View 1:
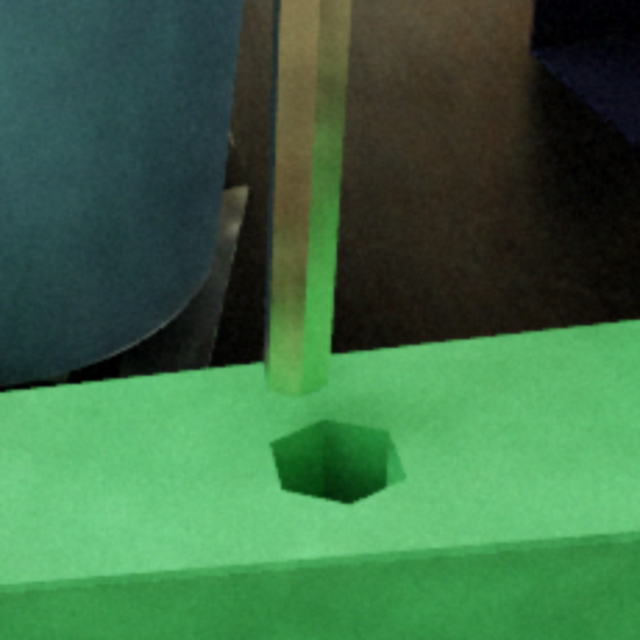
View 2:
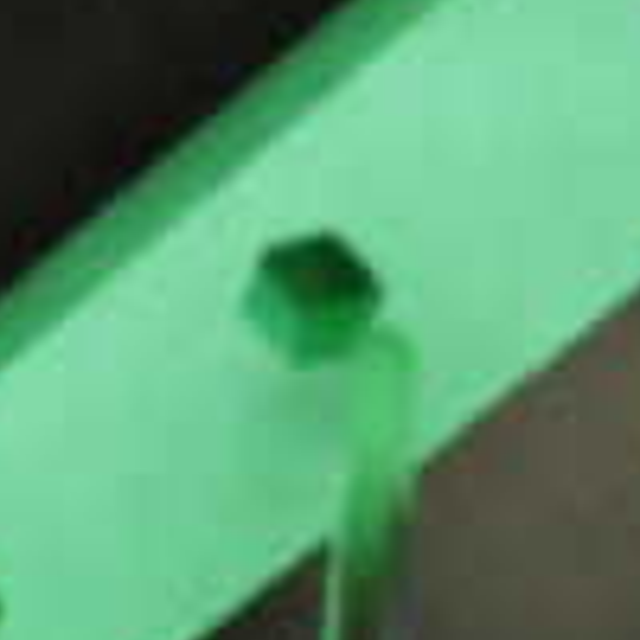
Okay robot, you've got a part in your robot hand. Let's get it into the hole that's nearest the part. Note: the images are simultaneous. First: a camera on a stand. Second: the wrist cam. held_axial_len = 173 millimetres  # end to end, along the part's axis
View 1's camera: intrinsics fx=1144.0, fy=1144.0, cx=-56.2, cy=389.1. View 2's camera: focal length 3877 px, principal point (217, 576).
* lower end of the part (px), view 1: (294, 386)
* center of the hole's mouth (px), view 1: (336, 460)
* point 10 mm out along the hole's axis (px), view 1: (335, 336)
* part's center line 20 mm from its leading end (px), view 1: (310, 108)
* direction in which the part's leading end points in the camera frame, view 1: [0.12, 0.84, 0.54]
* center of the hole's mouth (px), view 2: (312, 299)
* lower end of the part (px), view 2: (383, 350)
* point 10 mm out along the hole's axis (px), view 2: (305, 347)
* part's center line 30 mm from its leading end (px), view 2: (353, 554)
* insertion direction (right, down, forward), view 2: [0.06, -0.35, 0.93]
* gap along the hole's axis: 0.0031 m
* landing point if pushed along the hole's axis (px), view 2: (384, 335)
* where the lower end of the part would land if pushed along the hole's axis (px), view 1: (295, 421)

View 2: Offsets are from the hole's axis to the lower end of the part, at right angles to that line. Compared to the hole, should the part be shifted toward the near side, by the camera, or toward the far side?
Toward the near side, 1.8 mm.

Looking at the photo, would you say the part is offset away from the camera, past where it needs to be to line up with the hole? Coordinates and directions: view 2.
Yes

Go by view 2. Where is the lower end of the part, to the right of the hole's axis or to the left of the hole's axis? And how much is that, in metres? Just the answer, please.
right, 0.0047 m

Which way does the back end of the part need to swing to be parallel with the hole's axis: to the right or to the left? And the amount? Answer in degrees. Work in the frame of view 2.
right, 1 deg

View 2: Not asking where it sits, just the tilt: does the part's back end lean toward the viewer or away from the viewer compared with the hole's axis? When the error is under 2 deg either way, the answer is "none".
away

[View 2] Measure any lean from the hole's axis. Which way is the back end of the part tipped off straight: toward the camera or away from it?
The back end is tipped away from the camera.

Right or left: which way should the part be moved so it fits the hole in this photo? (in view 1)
right

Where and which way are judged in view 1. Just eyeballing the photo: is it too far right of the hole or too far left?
It's too far left.
